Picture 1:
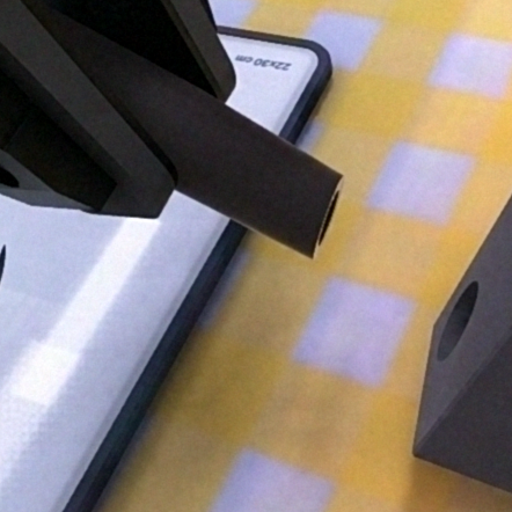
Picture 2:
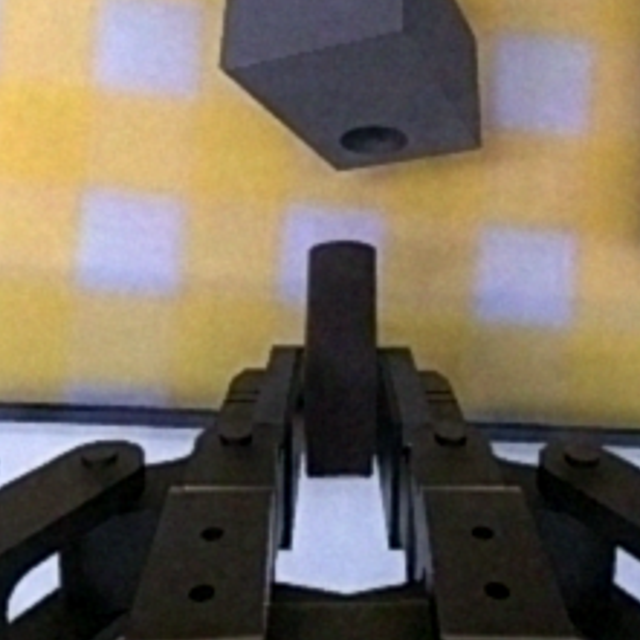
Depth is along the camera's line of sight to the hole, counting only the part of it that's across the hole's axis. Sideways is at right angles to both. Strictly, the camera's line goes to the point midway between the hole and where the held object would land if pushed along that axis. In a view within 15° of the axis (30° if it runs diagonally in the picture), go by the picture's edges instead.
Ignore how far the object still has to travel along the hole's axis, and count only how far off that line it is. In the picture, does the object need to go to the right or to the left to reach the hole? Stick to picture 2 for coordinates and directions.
It needs to go to the right.

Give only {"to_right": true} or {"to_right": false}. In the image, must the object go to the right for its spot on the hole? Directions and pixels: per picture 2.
{"to_right": true}

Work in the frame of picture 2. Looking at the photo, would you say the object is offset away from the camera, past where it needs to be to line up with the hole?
No

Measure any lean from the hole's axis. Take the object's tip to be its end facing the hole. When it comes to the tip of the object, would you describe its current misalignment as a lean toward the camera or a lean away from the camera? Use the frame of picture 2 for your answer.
Away
